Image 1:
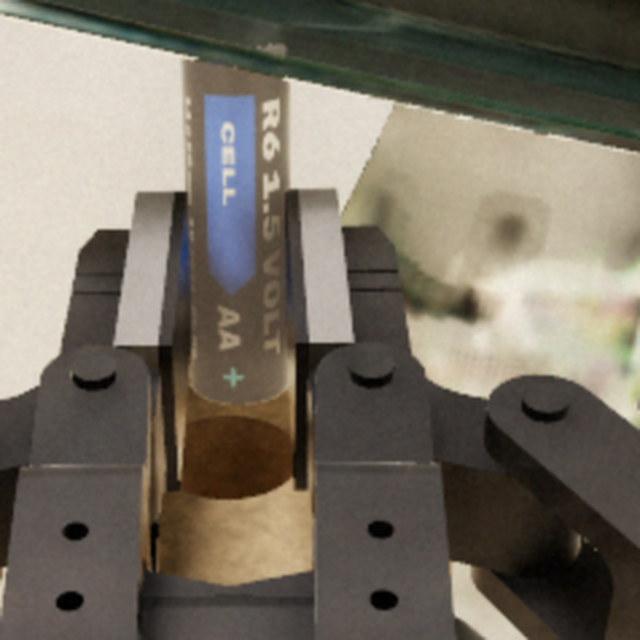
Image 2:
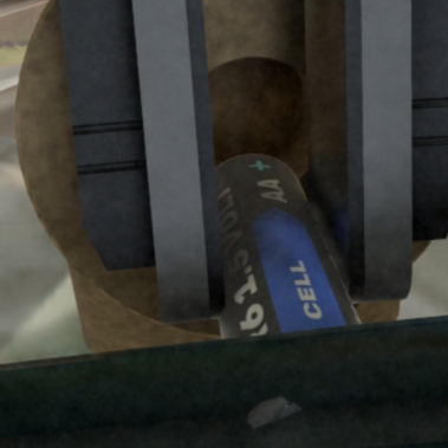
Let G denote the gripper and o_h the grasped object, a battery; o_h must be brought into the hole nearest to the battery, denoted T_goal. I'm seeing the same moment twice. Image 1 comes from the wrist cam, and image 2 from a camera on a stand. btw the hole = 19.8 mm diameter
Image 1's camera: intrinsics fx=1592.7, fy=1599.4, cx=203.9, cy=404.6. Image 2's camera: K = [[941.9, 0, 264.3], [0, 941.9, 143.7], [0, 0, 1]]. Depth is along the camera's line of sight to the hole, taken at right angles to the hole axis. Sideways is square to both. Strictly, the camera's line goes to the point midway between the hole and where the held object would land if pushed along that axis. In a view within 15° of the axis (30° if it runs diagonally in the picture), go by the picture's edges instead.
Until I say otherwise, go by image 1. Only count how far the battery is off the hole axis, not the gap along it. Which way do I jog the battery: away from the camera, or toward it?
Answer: toward
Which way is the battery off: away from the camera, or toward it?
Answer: away
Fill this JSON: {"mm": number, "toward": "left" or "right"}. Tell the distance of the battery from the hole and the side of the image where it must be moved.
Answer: {"mm": 2, "toward": "left"}
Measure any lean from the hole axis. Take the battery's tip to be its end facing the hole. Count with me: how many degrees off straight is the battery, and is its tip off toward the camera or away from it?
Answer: 7 degrees, toward the camera.
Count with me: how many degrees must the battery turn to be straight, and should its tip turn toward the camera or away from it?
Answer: 7 degrees, away from the camera.
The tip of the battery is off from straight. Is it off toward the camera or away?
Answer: toward
